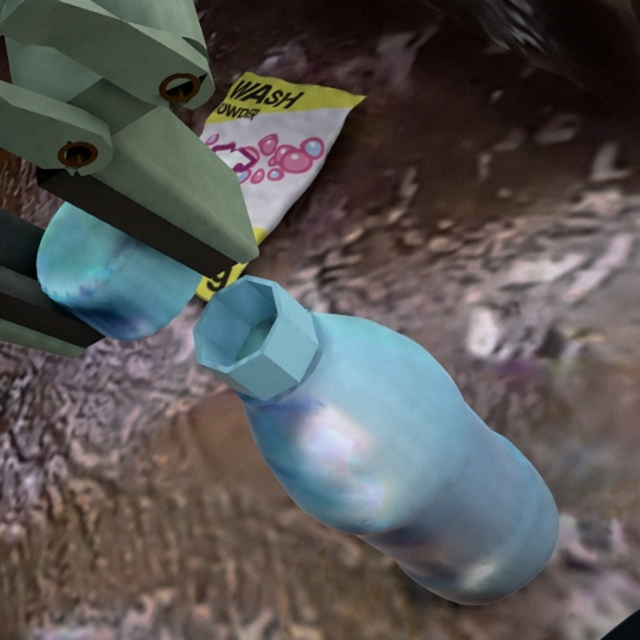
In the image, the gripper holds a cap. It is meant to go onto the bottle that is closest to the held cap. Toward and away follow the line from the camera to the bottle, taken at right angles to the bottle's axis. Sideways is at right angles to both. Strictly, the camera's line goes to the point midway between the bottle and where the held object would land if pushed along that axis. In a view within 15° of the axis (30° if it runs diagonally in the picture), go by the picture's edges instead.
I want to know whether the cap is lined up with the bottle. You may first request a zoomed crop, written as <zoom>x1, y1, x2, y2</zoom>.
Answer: <zoom>60, 150, 400, 490</zoom>
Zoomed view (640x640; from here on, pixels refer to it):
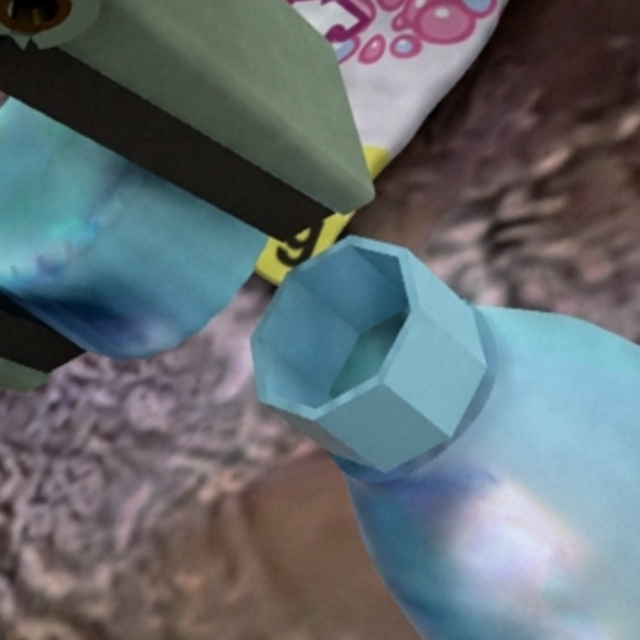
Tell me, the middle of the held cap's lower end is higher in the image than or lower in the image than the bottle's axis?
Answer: Lower
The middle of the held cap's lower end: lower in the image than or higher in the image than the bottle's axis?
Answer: Lower
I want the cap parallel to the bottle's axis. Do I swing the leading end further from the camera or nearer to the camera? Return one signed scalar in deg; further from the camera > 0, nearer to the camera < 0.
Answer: 1
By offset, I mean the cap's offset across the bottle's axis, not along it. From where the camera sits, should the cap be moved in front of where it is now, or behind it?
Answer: in front
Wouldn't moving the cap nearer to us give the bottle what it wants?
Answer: Yes
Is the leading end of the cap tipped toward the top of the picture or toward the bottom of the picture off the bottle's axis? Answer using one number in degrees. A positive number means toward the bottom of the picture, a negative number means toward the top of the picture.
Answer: -1
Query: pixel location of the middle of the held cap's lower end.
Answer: (171, 240)
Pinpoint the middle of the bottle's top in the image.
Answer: (332, 324)
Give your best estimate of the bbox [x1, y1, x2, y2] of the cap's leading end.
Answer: [68, 125, 281, 363]
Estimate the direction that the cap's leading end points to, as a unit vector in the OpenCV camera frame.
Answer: [0.52, 0.46, 0.72]
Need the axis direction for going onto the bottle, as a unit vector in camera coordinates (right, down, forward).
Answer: [0.50, 0.47, 0.73]
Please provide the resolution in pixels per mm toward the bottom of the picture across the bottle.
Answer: 8.0
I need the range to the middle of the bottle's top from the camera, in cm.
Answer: 21.6 cm
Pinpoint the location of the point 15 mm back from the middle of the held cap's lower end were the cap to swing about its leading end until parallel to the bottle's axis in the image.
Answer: (84, 172)
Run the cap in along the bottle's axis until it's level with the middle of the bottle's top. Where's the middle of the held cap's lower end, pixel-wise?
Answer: (298, 340)
